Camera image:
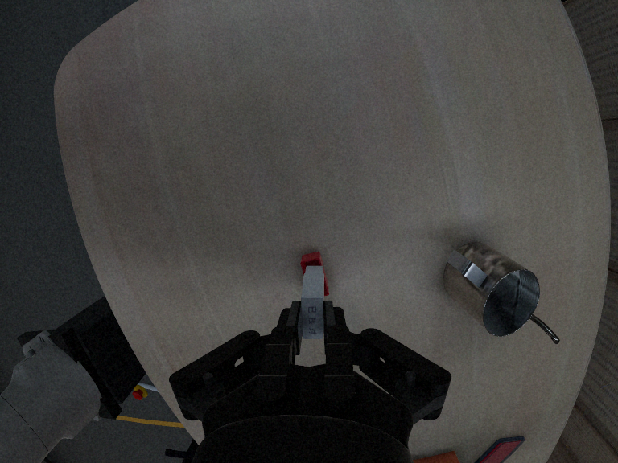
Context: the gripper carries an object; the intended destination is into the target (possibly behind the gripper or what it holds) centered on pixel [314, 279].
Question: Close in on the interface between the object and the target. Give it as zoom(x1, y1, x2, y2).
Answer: zoom(270, 230, 370, 330)
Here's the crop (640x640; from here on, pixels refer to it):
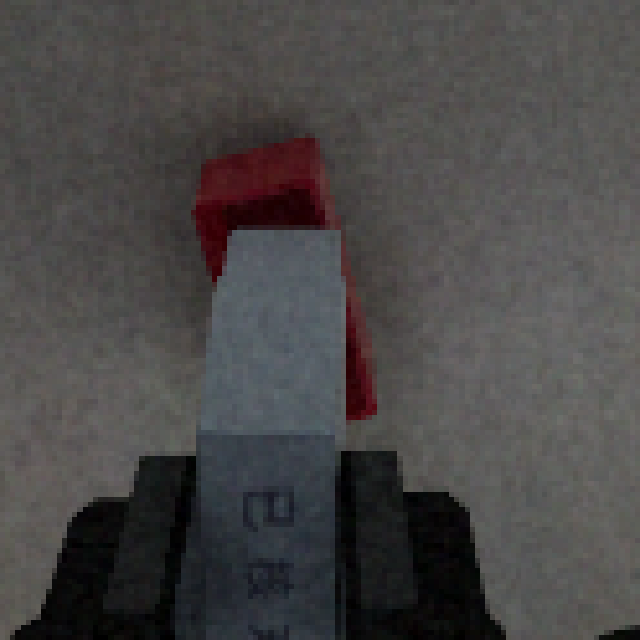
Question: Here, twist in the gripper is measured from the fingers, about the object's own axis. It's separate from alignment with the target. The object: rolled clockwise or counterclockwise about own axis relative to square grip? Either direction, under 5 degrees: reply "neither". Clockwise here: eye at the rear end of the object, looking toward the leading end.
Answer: neither
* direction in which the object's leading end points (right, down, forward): [0.05, -0.22, 0.98]
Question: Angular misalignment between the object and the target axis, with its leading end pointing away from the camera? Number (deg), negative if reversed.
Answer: 0
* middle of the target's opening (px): (286, 313)
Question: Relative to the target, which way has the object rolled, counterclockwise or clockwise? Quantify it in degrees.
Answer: 13 degrees clockwise
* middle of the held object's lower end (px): (287, 345)
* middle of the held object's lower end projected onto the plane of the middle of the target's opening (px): (287, 335)
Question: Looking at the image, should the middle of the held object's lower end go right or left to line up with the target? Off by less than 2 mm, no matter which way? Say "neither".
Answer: neither
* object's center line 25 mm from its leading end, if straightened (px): (282, 422)
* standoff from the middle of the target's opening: 3.6 mm
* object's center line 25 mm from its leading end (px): (281, 423)
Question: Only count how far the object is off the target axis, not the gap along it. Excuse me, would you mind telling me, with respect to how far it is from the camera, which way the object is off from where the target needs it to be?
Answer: Too far from the camera
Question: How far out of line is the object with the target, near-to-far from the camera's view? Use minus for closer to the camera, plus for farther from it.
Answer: +3.3 mm
